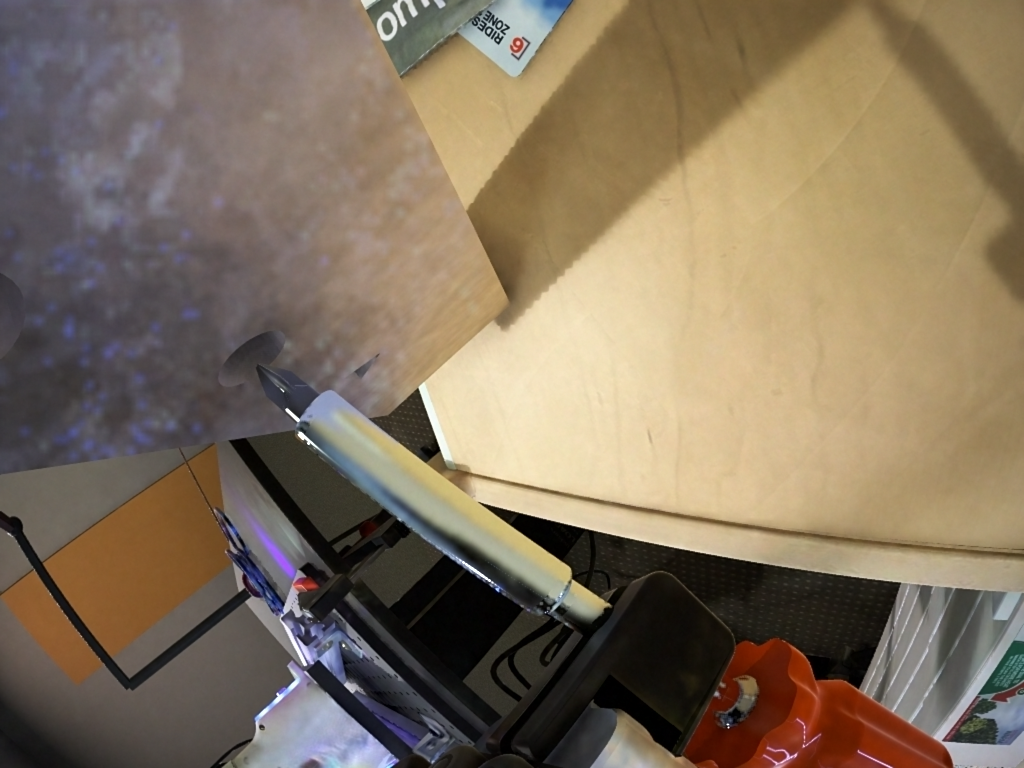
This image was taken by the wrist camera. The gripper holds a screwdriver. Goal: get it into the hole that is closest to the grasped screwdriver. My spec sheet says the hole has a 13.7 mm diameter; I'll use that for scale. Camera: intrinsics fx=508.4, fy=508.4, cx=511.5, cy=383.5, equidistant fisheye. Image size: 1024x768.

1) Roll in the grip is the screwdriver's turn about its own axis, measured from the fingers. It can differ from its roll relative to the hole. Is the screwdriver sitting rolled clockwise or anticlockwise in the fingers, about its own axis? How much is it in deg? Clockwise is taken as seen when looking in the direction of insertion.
34.4 deg clockwise
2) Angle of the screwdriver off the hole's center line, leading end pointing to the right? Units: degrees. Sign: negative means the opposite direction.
-12.1
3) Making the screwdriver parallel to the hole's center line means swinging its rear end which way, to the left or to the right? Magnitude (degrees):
12.1 deg left
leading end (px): (258, 365)
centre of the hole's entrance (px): (252, 359)
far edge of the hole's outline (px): (261, 371)
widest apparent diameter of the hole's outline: 81 px
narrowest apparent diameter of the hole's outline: 33 px
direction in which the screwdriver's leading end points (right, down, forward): [-0.80, -0.60, 0.00]
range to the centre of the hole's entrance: 8.8 cm
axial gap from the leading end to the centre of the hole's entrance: 1.6 mm
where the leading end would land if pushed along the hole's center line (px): (252, 358)
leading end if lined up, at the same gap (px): (257, 366)
